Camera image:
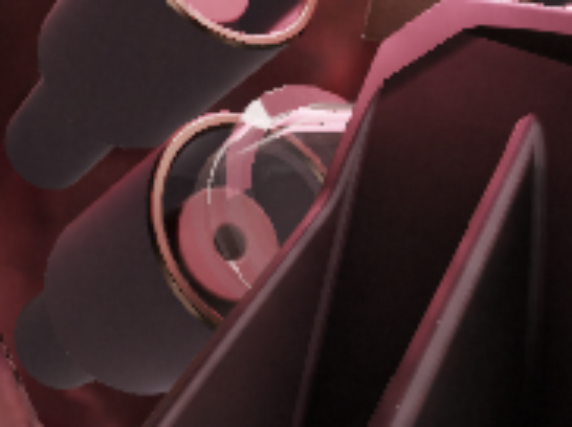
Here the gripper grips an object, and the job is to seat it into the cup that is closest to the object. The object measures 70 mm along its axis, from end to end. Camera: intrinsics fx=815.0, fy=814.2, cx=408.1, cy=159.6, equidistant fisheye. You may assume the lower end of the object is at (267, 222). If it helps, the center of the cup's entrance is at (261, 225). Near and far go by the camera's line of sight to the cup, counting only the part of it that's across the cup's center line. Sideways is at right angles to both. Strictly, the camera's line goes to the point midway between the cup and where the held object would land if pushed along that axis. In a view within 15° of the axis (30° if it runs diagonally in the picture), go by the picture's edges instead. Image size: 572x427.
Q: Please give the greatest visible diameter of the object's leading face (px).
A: 175 px
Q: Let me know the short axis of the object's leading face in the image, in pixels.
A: 136 px
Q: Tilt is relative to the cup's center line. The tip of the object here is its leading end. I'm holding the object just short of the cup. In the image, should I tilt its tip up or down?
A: Down
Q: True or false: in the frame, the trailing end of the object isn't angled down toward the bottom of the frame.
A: False
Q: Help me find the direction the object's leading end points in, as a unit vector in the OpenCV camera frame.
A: [-0.70, 0.30, 0.65]
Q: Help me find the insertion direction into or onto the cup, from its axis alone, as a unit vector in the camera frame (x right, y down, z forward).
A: [-0.68, 0.37, 0.63]
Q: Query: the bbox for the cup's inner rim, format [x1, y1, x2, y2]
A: [164, 125, 345, 332]
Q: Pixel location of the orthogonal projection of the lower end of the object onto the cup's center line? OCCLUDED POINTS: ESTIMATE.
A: (290, 209)
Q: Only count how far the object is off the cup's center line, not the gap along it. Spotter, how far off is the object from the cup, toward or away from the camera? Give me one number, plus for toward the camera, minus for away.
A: +5 mm
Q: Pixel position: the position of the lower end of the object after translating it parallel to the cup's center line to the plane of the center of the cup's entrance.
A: (238, 238)
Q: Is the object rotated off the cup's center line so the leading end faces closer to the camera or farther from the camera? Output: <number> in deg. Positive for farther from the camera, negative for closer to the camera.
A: 2
